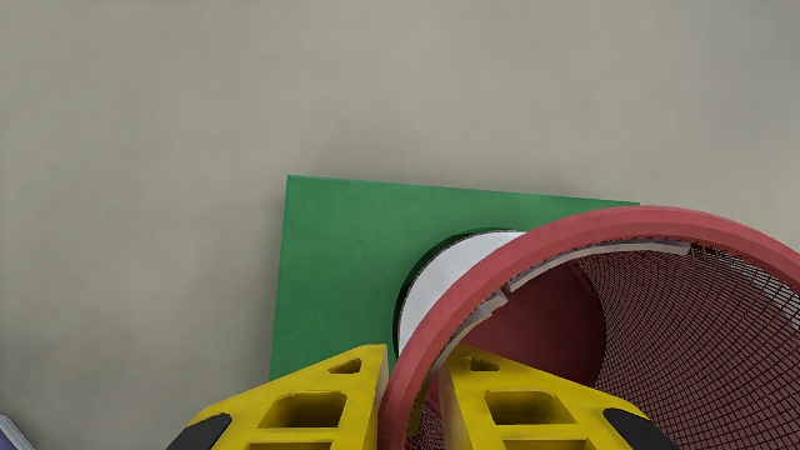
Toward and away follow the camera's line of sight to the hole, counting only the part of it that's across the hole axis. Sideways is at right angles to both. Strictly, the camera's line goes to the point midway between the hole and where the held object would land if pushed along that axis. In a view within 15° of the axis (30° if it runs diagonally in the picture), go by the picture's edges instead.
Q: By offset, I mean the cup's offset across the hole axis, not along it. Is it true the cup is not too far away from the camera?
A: Yes
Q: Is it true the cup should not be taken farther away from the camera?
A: No
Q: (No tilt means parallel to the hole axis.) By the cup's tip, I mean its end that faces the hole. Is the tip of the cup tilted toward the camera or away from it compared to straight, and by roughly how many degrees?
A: Away from the camera, 2°
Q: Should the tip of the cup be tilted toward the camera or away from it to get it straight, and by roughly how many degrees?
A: Toward the camera, 2°
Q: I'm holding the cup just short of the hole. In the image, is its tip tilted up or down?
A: Up
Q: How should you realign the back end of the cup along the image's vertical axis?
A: Tilt it up
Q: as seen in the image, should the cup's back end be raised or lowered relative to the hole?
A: it should be raised.
